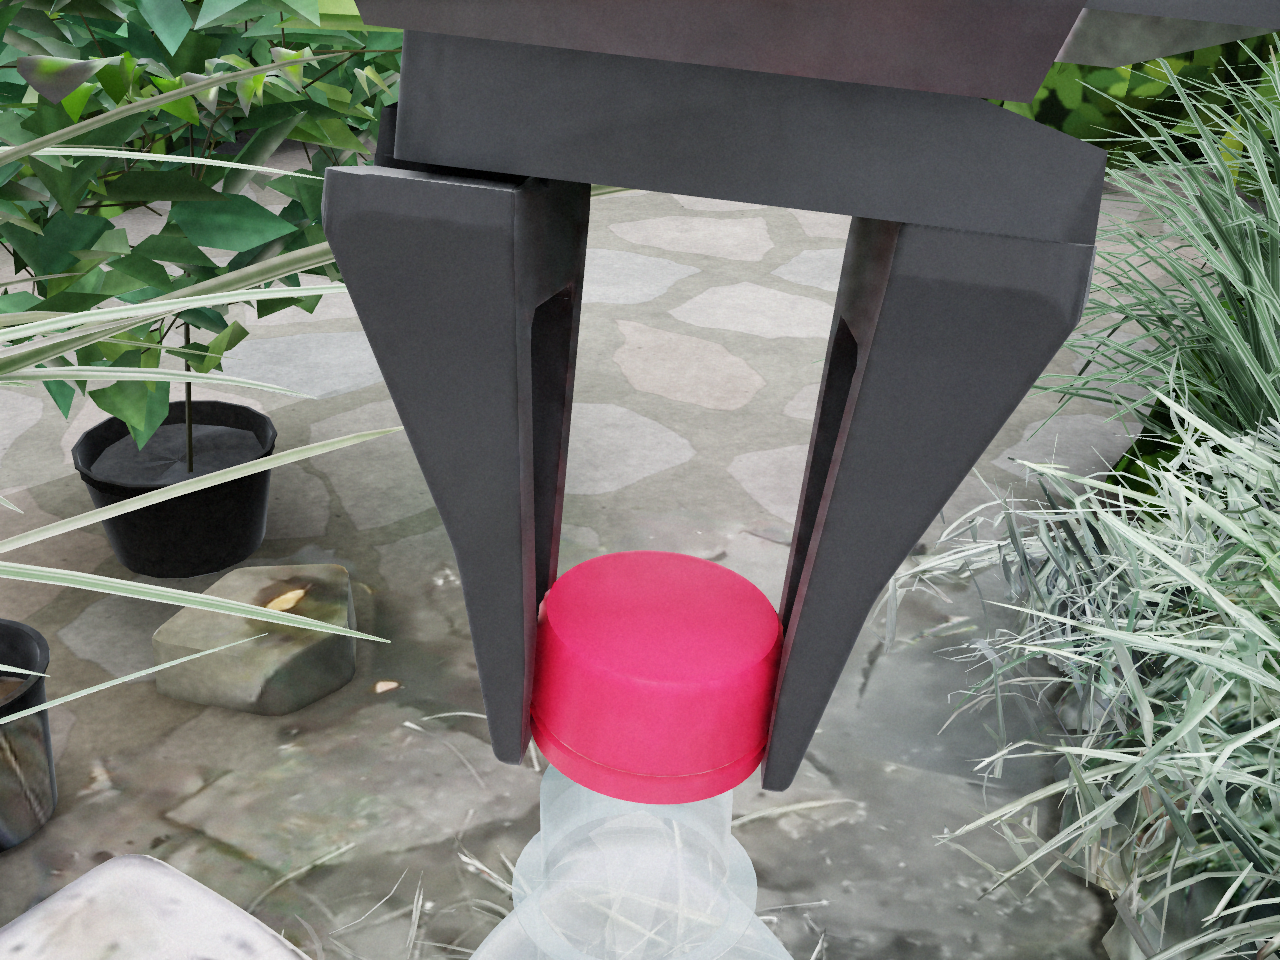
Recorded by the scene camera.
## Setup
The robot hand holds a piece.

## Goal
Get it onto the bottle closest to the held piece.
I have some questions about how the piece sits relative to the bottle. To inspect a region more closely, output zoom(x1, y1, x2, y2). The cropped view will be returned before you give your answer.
zoom(450, 500, 910, 960)
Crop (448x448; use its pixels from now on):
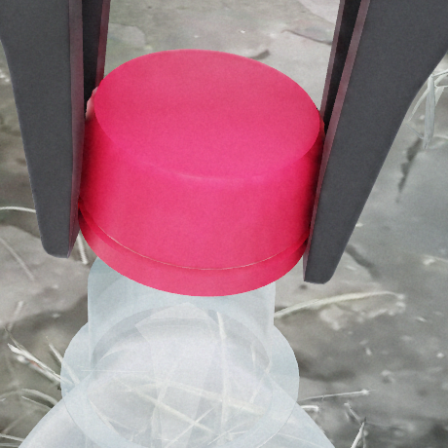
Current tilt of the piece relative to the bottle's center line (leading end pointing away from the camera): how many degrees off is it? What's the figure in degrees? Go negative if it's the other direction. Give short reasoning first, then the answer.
Leading end at (193,216)
10 mm back along its center line: (201,157)
If it were straight, that would be at (195,156)
The difference has a component of 0.8 px nearer to the camera
At about 4.38 px/mm, that's 0.8 / 4.38 = 0.2 mm
Its upper end leans asin(0.2 / 10) = 1° that way, so its leading end points further from the camera
So: 1
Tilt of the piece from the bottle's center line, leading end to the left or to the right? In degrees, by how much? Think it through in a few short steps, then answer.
Leading end at (193,216)
10 mm back along its center line: (201,157)
If it were straight, that would be at (195,156)
The difference has a component of 6.0 px to the right
At about 7.54 px/mm, that's 6.0 / 7.54 = 0.8 mm
Its upper end leans asin(0.8 / 10) = 5° that way, so its leading end points to the left
So: 5° left
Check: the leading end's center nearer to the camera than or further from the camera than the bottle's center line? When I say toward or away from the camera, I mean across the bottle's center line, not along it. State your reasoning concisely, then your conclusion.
Leading end at (193,216), bottle at (181,281)
Gap along the axis ≈ 5.1 mm
Pushed straight on, it lands at (193,246)
Its miss has a component of 35.7 px further from the camera
Scale that way ≈ 4.8 px/mm
Offset = 35.7 / 4.8 = 7.4 mm
So: Further
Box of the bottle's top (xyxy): [87, 223, 275, 348]
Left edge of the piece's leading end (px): (77,206)
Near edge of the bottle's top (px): (180,348)
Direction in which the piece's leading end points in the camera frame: [-0.09, 0.87, 0.48]
